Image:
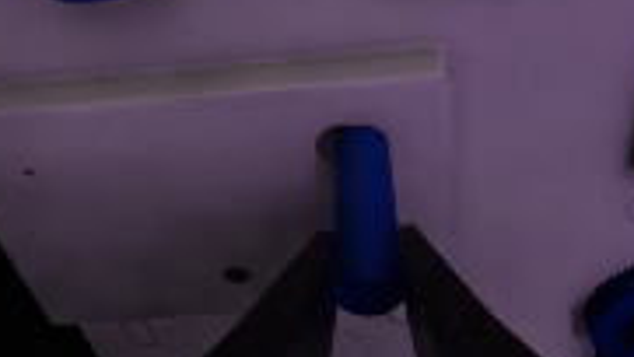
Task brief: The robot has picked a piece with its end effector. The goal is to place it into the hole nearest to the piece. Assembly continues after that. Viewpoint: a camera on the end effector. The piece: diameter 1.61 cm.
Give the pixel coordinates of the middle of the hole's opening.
(343, 146)
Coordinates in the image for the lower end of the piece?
(361, 144)
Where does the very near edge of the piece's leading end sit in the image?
(361, 123)
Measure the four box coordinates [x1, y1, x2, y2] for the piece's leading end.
[334, 123, 389, 163]
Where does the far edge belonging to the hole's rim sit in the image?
(344, 166)
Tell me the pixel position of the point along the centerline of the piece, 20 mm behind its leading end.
(364, 197)
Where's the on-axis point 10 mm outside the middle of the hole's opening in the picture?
(344, 171)
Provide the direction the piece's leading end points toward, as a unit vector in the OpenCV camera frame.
[-0.02, -0.57, 0.82]
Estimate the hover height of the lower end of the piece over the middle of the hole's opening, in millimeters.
1.7
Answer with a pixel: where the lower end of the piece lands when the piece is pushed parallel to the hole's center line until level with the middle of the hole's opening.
(361, 140)
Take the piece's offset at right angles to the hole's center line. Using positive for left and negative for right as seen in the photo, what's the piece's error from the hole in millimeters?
-5.3 mm
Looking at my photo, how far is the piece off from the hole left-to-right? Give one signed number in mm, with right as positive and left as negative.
+5.3 mm
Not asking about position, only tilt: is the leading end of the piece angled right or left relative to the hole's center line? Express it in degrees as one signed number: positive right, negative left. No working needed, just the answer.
0
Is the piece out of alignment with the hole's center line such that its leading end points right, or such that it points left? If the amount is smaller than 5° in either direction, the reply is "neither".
neither
